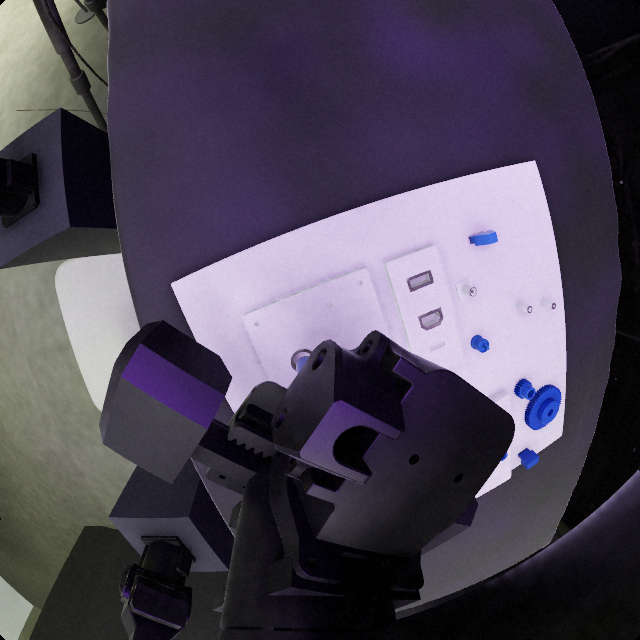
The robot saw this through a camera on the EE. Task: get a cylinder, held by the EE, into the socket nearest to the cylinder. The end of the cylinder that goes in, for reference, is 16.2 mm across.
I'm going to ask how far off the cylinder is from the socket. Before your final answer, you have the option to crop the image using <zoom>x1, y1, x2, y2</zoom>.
<zoom>260, 300, 360, 400</zoom>
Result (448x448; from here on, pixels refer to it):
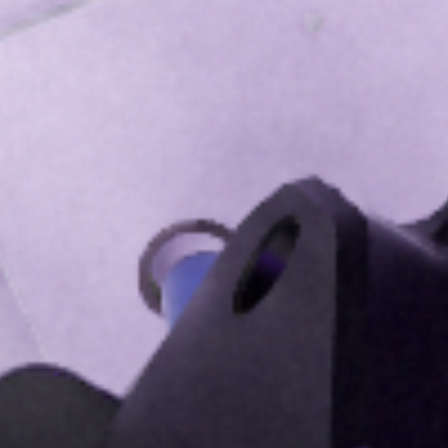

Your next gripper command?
Swing the cylinder's back end 3.1° to the left and 2.6° further from the camera, pivoting on its leading end. Shift the cylinder 2 mm to the left and 4 mm further from the camera. Then slide it straight in.
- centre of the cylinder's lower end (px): (206, 293)
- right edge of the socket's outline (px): (240, 267)
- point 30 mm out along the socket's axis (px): (205, 339)
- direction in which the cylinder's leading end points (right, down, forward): [-0.15, -0.19, 0.97]
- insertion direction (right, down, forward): [-0.11, -0.24, 0.97]
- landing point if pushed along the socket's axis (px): (200, 254)
